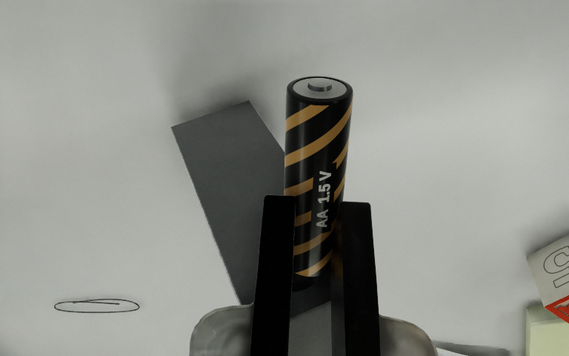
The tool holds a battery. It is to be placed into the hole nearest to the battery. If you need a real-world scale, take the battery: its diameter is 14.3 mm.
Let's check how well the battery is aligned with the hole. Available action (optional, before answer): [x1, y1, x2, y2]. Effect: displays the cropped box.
[190, 86, 460, 356]
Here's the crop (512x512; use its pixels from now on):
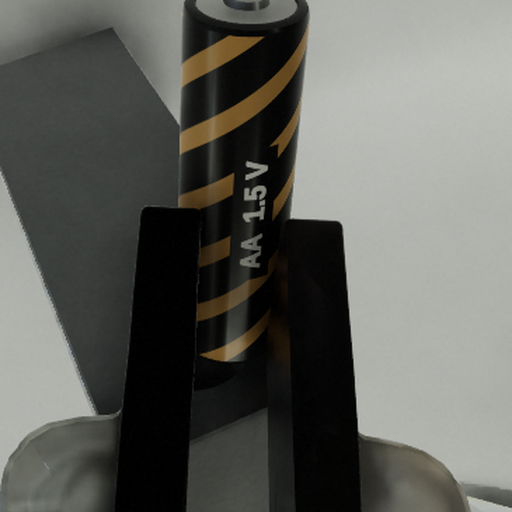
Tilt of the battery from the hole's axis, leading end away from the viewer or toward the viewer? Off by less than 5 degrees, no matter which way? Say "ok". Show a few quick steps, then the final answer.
Leading end at (227, 329)
30 mm back along its center line: (238, 146)
If it were straight, that would be at (199, 170)
The difference has a component of 20.2 px away from the viewer
At about 5.42 px/mm, that's 20.2 / 5.42 = 3.7 mm
Its back end leans asin(3.7 / 30) = 7° that way, so its leading end points toward the viewer
So: toward
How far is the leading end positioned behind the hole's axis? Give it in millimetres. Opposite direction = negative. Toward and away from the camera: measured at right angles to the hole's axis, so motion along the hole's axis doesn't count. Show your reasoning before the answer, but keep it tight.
Leading end at (227, 329), hole at (196, 342)
Gap along the axis ≈ 3.1 mm
Pushed straight in, it lands at (230, 343)
Its miss has a component of 6.5 px toward the viewer
Scale that way ≈ 5.6 px/mm
Offset = 6.5 / 5.6 = 1.2 mm
So: -1.2
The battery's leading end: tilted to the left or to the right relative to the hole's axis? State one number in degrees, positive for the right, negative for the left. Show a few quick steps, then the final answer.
Leading end at (227, 329)
30 mm back along its center line: (238, 146)
If it were straight, that would be at (199, 170)
The difference has a component of 43.6 px to the right
At about 8.3 px/mm, that's 43.6 / 8.3 = 5.3 mm
Its back end leans asin(5.3 / 30) = 10° that way, so its leading end points to the left
So: -10
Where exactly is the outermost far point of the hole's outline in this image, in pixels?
(189, 300)
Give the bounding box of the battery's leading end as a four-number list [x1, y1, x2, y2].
[176, 295, 278, 366]
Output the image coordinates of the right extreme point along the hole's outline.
(252, 332)
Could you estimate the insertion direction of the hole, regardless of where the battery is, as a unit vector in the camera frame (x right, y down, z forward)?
[0.15, 0.74, 0.66]
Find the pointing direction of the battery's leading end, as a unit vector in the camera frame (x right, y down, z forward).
[-0.01, 0.84, 0.55]
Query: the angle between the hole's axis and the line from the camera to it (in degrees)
39 degrees
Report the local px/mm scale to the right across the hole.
7.0
